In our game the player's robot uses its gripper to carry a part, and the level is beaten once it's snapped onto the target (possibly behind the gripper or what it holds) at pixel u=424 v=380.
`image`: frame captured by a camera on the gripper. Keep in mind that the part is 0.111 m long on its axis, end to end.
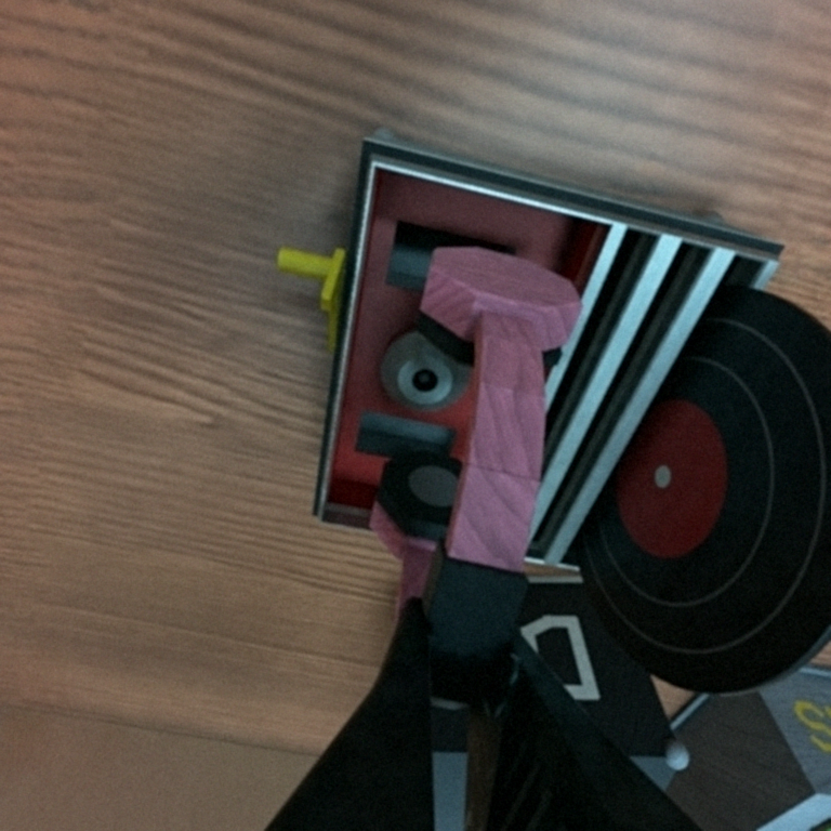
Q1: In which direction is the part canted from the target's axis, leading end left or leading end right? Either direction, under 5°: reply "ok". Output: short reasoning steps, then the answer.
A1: Leading end at (458, 389)
50 mm back along its center line: (455, 472)
If it were straight, that would be at (465, 469)
The difference has a component of 9.3 px left
At about 3.3 px/mm, that's 9.3 / 3.3 = 2.8 mm
Its tail end leans asin(2.8 / 50) = 3° that way, so its leading end points right
Answer: ok
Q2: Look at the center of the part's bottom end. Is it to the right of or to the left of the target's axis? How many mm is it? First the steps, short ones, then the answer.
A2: Leading end at (458, 389), target at (424, 380)
Gap along the axis ≈ 7.7 mm
Pushed straight on, it lands at (457, 380)
Its miss has a component of 33.0 px right
Scale that way ≈ 2.45 px/mm
Offset = 33.0 / 2.45 = 13.5 mm
Answer: right, 13.5 mm
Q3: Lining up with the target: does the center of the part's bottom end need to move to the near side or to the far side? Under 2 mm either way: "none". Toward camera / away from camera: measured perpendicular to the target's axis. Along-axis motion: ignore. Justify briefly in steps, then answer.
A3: Leading end at (458, 389), target at (424, 380)
Gap along the axis ≈ 7.7 mm
Pushed straight on, it lands at (457, 380)
Its miss has a component of 0.1 px to the near side
Scale that way ≈ 2.17 px/mm
Offset = 0.1 / 2.17 = 0.0 mm
Answer: none
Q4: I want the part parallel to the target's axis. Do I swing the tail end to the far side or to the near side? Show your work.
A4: If it were straight, the part would be seen about 29° from end-on
It's seen about 31° from end-on
Its tail end leans 31 - 29 = 2° to the far side, so its leading end points to the near side
Answer: near side
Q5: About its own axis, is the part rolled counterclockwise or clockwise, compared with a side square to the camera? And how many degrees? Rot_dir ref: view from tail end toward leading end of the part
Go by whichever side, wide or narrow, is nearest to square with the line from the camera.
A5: clockwise, 14°
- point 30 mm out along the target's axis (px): (423, 420)
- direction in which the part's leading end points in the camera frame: [0.09, -0.56, 0.82]
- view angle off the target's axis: 28°
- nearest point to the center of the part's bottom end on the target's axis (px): (424, 390)
